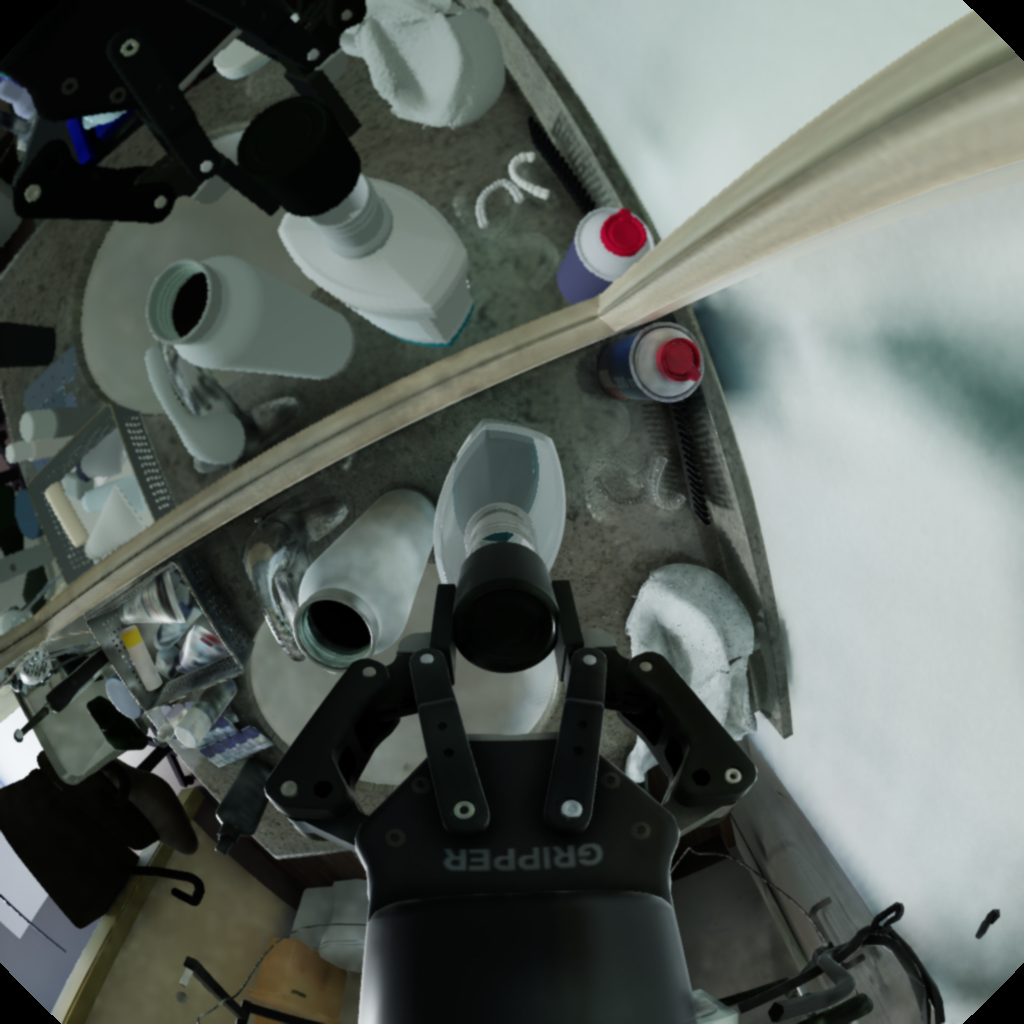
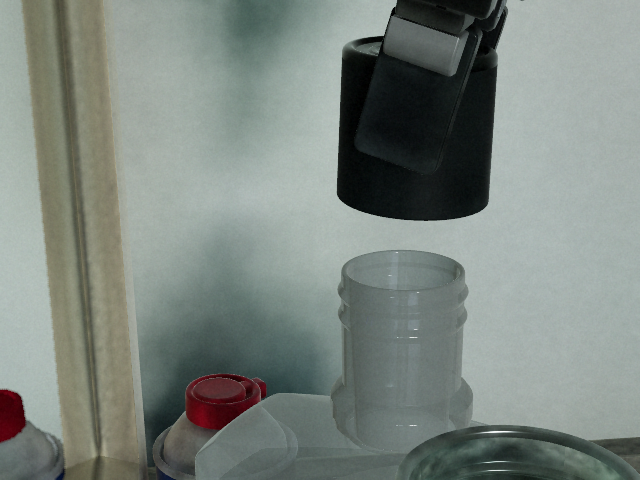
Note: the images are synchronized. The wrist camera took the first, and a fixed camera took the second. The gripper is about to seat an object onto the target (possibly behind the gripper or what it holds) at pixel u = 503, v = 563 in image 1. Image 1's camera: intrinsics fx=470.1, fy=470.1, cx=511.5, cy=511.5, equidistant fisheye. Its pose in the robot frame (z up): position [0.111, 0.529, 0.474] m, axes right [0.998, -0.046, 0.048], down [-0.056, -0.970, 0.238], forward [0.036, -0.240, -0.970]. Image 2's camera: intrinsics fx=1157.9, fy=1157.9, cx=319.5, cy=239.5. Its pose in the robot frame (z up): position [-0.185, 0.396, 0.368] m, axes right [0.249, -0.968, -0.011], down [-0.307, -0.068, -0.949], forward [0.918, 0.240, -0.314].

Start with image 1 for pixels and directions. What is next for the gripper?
Swing the object's back end 3° closer to the camera, pivoting on its leading end. Shift the object 2.4 mm closer to the camera. Then guide it straight on.
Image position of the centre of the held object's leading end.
[503, 584]
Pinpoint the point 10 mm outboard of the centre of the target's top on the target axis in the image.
[503, 570]
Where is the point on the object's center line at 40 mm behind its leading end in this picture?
[506, 630]
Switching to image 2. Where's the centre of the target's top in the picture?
[403, 269]
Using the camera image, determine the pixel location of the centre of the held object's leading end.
[412, 197]
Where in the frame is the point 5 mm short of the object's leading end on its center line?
[413, 179]
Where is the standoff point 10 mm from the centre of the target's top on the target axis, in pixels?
[403, 234]
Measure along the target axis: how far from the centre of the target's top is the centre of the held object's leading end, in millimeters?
21.0 mm
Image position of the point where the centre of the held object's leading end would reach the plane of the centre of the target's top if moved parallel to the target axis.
[411, 270]
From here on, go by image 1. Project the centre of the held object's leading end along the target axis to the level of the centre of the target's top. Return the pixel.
[502, 567]
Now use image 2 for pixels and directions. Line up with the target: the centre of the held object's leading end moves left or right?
left
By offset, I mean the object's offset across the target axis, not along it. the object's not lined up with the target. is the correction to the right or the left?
to the left
